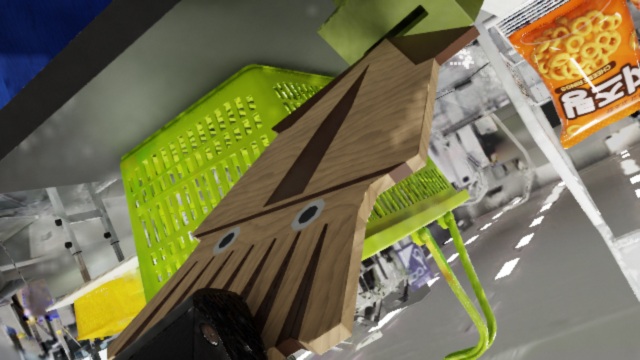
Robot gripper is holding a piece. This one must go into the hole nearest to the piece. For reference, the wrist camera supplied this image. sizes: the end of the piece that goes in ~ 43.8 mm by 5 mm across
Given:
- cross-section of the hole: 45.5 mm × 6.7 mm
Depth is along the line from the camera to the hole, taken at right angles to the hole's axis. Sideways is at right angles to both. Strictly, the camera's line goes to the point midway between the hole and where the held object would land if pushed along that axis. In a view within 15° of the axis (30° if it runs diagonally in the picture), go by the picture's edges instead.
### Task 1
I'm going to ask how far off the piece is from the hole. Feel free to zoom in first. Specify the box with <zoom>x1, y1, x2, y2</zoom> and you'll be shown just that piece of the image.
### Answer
<zoom>150, 0, 490, 340</zoom>
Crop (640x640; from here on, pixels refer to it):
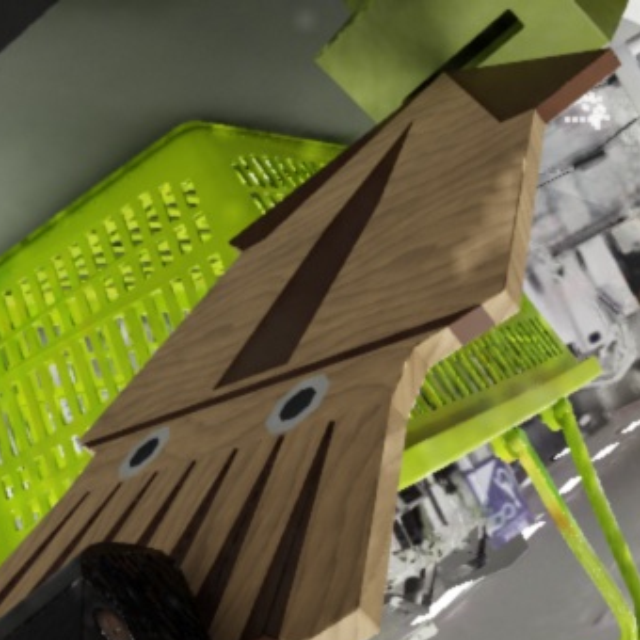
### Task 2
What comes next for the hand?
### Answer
Turn the piece 10 degrees counterclockwise, as seen from its rear end. Move the piece 4 mm toward the camera. Then slide it straight in.
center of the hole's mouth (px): (459, 66)
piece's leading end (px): (448, 79)
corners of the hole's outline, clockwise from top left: (399, 102), (508, 8), (525, 26), (415, 118)
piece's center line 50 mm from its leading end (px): (387, 177)
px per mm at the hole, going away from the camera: 3.1
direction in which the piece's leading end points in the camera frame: [0.39, -0.66, 0.64]
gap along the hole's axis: 2 mm
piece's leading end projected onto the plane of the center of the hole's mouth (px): (450, 75)
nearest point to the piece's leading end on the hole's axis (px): (456, 70)
